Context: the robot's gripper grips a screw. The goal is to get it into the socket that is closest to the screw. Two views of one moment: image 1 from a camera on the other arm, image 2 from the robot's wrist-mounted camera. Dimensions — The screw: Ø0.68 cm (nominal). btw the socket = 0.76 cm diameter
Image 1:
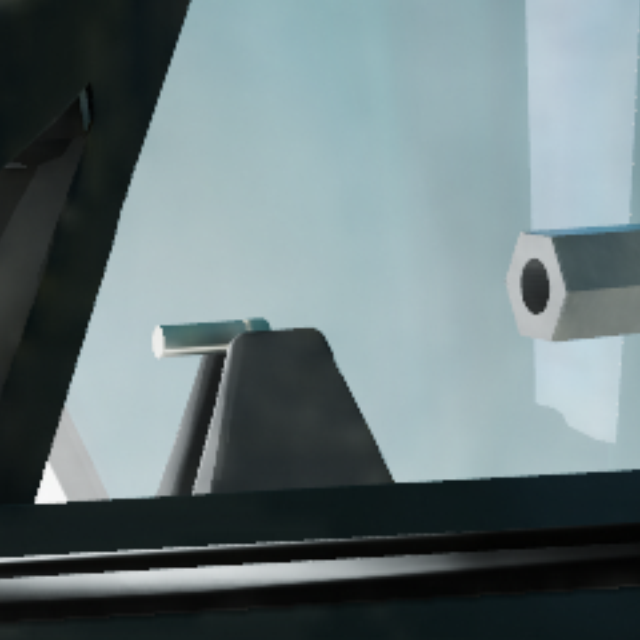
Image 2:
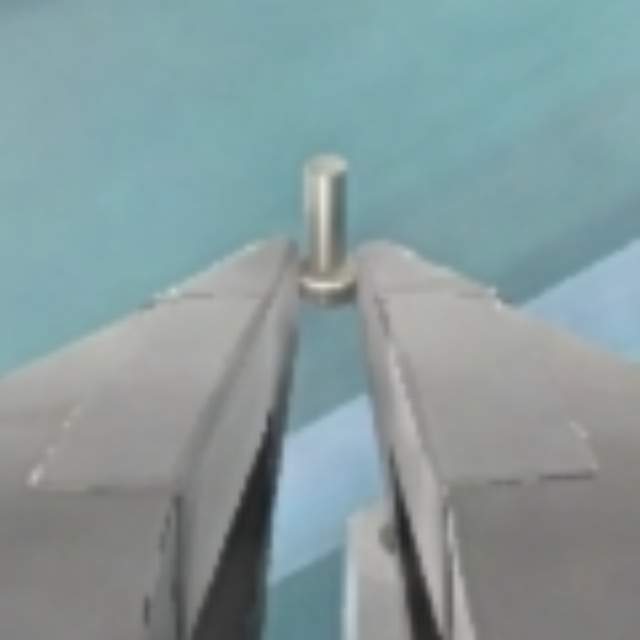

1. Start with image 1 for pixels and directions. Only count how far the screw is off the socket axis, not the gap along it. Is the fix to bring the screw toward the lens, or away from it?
Toward the lens, 8.9 mm.
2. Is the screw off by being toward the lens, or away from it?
Away from the lens, 8.9 mm.
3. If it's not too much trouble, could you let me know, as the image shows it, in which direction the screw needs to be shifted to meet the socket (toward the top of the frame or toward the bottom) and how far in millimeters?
Toward the top of the frame, 4.3 mm
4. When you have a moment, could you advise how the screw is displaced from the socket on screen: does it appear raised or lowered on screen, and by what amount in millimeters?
Lowered, 4.3 mm
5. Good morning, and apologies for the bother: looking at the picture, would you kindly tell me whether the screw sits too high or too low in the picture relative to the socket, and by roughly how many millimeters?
Too low, by 4.3 mm
